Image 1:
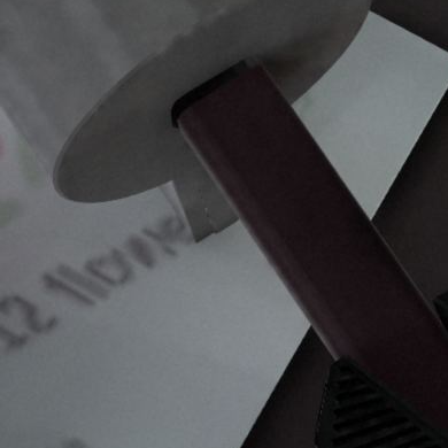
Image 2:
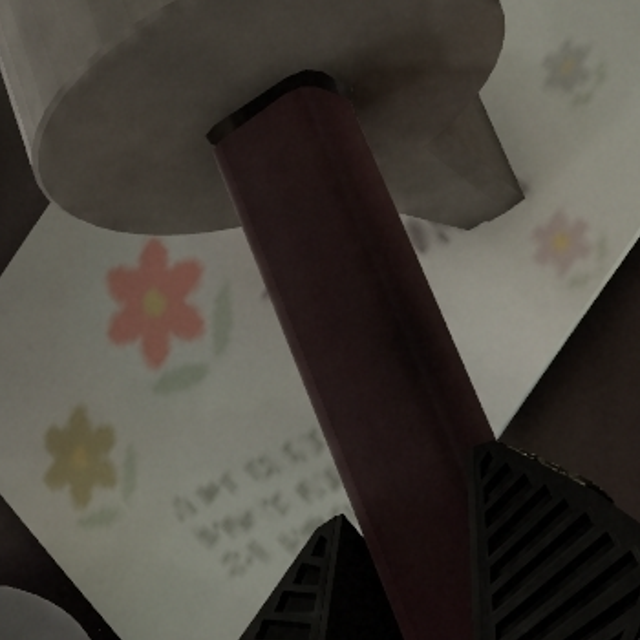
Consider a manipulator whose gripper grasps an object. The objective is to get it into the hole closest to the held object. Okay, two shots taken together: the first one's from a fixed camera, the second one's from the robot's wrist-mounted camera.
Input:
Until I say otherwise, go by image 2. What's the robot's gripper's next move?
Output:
Twist the object 5° clockwise, as seen from its tail end. Then slide it straight in.
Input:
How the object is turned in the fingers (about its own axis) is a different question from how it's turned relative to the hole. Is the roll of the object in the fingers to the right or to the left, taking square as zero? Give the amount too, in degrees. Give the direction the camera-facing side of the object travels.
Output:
left, 8°
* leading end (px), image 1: [222, 99]
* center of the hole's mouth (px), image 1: [217, 91]
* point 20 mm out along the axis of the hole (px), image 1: [270, 168]
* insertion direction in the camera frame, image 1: [-0.56, -0.79, 0.24]
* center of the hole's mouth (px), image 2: [281, 115]
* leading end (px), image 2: [282, 128]
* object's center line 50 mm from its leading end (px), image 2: [402, 418]
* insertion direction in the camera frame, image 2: [-0.37, -0.89, 0.28]
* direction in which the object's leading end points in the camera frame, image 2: [-0.38, -0.89, 0.25]
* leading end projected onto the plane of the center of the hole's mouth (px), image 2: [277, 115]
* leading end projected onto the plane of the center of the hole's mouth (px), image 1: [216, 90]
